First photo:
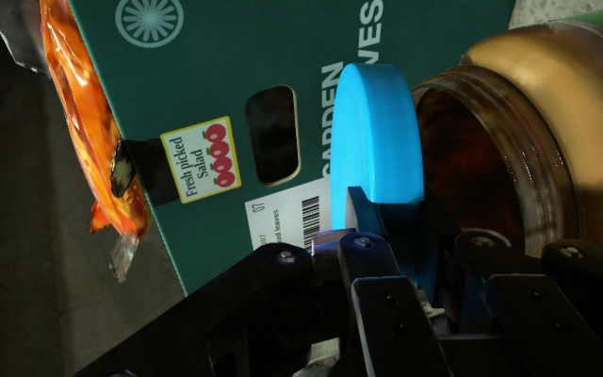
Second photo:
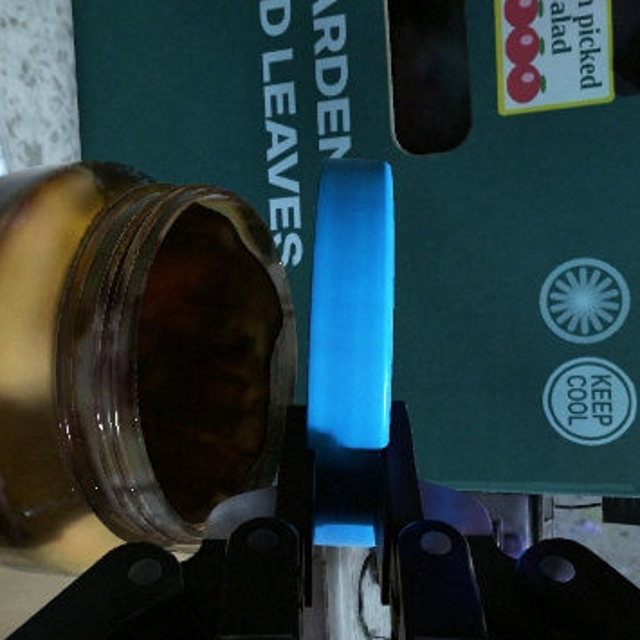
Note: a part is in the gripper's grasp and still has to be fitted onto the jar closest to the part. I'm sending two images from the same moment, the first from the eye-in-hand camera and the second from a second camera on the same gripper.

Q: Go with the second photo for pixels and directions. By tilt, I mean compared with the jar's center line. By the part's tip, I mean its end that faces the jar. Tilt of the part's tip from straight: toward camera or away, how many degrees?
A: Toward, 18.1°

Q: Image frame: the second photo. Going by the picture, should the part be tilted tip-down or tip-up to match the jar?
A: tip-down

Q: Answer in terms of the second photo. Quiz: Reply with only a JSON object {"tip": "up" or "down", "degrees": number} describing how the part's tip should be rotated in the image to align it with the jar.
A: {"tip": "down", "degrees": 3.2}

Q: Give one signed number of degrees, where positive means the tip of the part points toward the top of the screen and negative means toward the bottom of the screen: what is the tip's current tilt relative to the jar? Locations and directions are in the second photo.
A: 3.2

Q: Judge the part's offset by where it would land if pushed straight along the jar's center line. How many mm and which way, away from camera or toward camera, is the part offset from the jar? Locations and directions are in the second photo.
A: 10.6 mm away from the camera.

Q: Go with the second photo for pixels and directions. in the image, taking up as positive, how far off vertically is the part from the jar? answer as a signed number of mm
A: +2.2 mm

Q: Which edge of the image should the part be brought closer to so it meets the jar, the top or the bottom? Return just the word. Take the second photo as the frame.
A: bottom
